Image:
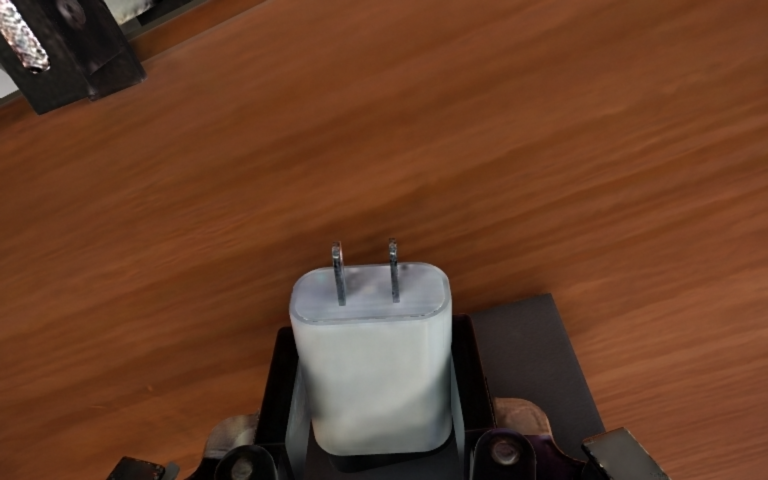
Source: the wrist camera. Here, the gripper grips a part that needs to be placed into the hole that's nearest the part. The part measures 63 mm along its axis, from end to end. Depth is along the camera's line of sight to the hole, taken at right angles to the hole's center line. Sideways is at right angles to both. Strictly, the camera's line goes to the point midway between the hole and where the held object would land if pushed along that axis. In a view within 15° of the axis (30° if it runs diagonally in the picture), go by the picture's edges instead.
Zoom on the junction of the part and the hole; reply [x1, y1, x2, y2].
[220, 140, 550, 470]
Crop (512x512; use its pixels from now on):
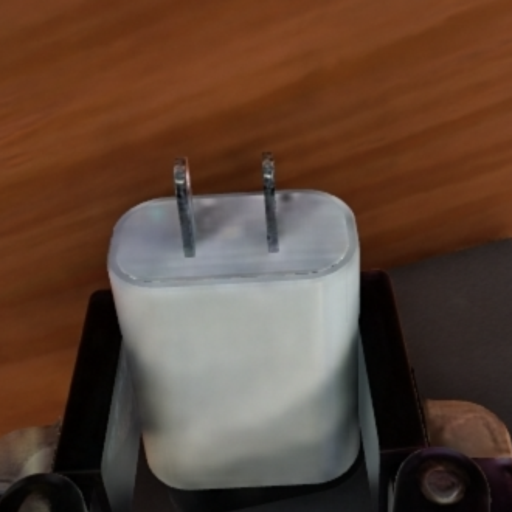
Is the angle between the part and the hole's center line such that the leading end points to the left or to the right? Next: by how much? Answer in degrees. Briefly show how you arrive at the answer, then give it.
Leading end at (252, 434)
50 mm back along its center line: (230, 220)
If it were straight, that would be at (148, 235)
The difference has a component of 79.4 px to the right
At about 6.48 px/mm, that's 79.4 / 6.48 = 12.3 mm
Its rear end leans asin(12.3 / 50) = 14° that way, so its leading end points to the left
Final answer: 14° left
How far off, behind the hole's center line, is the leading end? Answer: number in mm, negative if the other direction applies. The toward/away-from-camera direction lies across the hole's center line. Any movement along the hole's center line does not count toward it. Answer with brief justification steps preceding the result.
Leading end at (252, 434), hole at (265, 447)
Gap along the axis ≈ 7.7 mm
Pushed straight in, it lands at (266, 460)
Its miss has a component of 11.1 px toward the viewer
Scale that way ≈ 4.11 px/mm
Offset = 11.1 / 4.11 = 2.7 mm
Final answer: -2.7
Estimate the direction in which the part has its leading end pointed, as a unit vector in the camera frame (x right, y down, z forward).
[0.07, 0.83, 0.55]
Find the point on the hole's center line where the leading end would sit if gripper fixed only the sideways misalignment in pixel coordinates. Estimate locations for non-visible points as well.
(252, 422)
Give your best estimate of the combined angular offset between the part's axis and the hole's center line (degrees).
15
